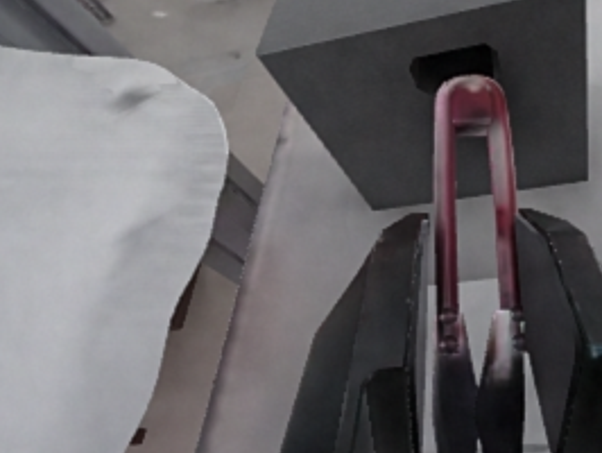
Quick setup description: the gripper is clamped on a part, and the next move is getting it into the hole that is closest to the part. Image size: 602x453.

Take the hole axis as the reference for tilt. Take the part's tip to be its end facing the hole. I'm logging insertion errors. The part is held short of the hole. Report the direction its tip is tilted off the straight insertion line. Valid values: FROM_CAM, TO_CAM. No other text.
TO_CAM

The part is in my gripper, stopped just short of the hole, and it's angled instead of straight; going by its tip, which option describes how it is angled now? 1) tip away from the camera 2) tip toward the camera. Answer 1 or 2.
2

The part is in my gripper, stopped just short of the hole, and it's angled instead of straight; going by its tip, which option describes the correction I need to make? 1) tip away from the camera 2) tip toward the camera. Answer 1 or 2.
1

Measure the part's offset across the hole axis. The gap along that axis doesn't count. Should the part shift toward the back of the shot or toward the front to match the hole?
Toward the front

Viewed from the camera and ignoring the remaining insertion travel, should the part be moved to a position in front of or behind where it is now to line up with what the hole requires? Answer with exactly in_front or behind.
in_front

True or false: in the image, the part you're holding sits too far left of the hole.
False

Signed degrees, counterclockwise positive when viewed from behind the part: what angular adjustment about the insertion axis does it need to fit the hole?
+13

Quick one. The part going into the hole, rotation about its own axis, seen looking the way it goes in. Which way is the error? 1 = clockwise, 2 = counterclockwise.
1

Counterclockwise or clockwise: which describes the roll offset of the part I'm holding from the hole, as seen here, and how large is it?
Clockwise, 13°.
